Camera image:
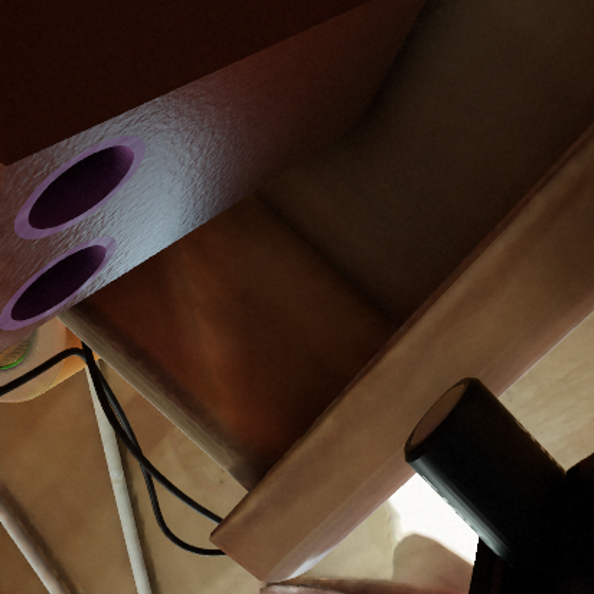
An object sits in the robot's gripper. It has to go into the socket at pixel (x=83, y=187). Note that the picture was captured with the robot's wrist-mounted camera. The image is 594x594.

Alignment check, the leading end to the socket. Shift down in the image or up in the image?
Down
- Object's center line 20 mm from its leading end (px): (540, 513)
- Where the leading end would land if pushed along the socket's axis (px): (132, 140)
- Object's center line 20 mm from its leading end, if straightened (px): (550, 514)
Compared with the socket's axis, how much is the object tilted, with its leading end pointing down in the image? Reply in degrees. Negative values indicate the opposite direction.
-2
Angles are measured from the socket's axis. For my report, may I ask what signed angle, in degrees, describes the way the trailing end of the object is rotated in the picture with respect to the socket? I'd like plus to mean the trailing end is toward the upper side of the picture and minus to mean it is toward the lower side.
-2°
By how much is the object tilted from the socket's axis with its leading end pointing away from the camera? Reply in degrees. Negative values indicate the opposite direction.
-11
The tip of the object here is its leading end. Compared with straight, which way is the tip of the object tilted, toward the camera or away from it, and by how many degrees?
Toward the camera, 11°
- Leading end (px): (436, 412)
